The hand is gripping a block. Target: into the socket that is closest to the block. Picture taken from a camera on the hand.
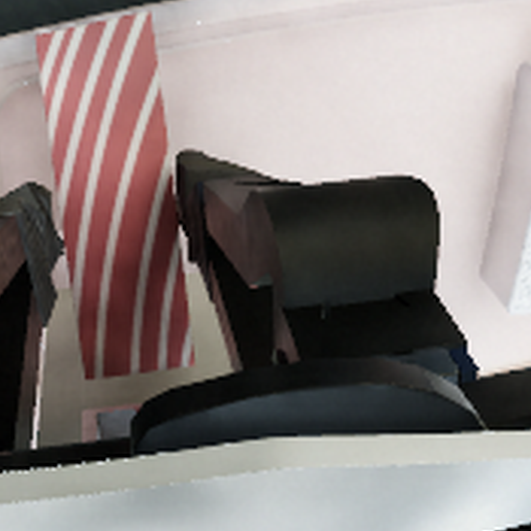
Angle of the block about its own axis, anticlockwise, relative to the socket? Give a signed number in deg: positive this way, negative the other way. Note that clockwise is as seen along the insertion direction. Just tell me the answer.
1
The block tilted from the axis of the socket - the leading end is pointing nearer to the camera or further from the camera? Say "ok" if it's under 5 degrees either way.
nearer
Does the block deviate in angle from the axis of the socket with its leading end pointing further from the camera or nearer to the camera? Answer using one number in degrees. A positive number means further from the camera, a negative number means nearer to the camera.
-17
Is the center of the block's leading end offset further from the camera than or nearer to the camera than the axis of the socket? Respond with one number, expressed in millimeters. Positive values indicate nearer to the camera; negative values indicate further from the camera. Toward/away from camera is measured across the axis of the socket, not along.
-14.2
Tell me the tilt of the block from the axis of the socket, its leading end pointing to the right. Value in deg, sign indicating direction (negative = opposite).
1
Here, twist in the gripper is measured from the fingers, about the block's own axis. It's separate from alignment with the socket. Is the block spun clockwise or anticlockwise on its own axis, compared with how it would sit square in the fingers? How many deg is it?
1 degree anticlockwise
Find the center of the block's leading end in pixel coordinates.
(139, 365)
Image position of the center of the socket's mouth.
(158, 425)
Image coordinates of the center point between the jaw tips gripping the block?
(116, 194)
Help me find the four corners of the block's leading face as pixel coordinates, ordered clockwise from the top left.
(87, 365), (190, 350), (195, 365), (85, 381)
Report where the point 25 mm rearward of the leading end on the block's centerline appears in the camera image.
(123, 258)
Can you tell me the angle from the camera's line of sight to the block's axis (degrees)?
71
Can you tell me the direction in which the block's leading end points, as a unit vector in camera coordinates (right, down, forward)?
[0.14, 0.97, 0.20]
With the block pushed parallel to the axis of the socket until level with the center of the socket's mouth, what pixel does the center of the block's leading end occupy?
(142, 387)
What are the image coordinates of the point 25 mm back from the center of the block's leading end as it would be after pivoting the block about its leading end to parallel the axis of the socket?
(126, 269)
